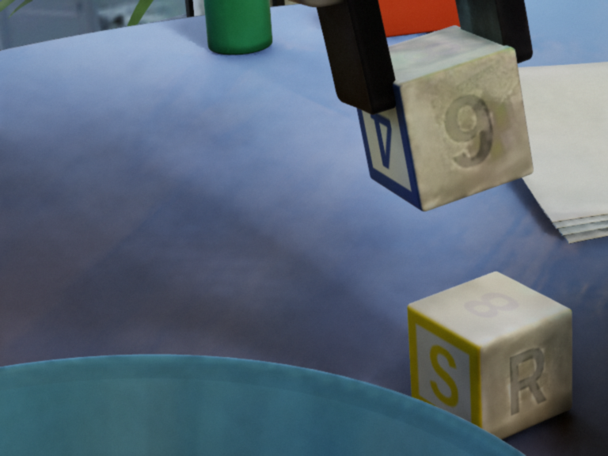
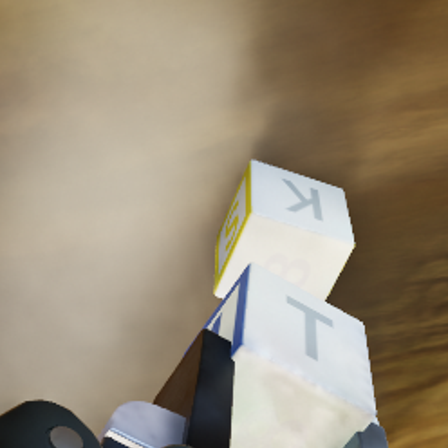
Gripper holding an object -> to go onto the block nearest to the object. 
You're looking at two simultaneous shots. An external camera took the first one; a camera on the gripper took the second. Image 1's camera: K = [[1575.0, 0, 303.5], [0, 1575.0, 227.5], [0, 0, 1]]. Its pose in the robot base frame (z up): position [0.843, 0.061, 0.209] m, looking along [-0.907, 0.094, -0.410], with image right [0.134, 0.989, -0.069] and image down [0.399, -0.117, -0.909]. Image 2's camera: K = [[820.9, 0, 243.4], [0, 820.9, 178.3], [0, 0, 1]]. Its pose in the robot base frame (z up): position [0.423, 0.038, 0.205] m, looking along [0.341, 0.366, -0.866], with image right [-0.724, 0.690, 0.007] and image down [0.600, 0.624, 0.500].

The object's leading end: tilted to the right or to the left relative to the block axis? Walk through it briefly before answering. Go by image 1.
Leading end at (450, 177)
30 mm back along its center line: (430, 57)
If it were straight, that would be at (446, 56)
The difference has a component of 16.7 px to the left
At about 4.36 px/mm, that's 16.7 / 4.36 = 3.8 mm
Its tail end leans asin(3.8 / 30) = 7° that way, so its leading end points to the right
Final answer: right
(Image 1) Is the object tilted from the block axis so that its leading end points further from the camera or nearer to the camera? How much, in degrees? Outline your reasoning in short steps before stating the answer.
If it were straight, the object would be seen about 67° from end-on
It's seen about 68° from end-on
Its tail end leans 68 - 67 = 1° further from the camera, so its leading end points nearer to the camera
Final answer: 1° nearer
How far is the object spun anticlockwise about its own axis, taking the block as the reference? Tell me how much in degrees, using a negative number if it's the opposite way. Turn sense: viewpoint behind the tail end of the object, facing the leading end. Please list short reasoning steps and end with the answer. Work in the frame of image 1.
Across its leading end, its midline runs from (394, 196) to (505, 158)
Matched to the block, that would run from (400, 199) to (499, 155)
So it's rolled about 10° clockwise
Final answer: -10
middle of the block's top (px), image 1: (488, 305)
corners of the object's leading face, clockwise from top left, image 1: (368, 180), (476, 143), (537, 174), (422, 214)
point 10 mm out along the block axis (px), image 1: (487, 269)
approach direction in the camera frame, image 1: [0.07, 0.91, 0.41]
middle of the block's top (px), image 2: (283, 271)
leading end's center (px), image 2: (272, 338)
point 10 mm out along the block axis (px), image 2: (285, 294)
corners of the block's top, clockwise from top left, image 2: (251, 210), (357, 244), (312, 326), (212, 297)
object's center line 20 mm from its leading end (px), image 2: (270, 395)
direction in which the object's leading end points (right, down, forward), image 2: [0.05, -0.40, 0.92]
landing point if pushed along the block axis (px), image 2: (267, 249)
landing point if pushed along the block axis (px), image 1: (455, 306)
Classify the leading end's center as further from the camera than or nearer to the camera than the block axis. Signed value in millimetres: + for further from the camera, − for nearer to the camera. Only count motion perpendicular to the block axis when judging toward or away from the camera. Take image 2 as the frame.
-7.3
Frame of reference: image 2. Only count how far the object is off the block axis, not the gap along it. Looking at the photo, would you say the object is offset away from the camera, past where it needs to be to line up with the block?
No
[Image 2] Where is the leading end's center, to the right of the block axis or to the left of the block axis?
left
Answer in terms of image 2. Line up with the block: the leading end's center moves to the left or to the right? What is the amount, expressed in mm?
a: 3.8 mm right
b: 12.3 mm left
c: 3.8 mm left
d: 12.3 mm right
a
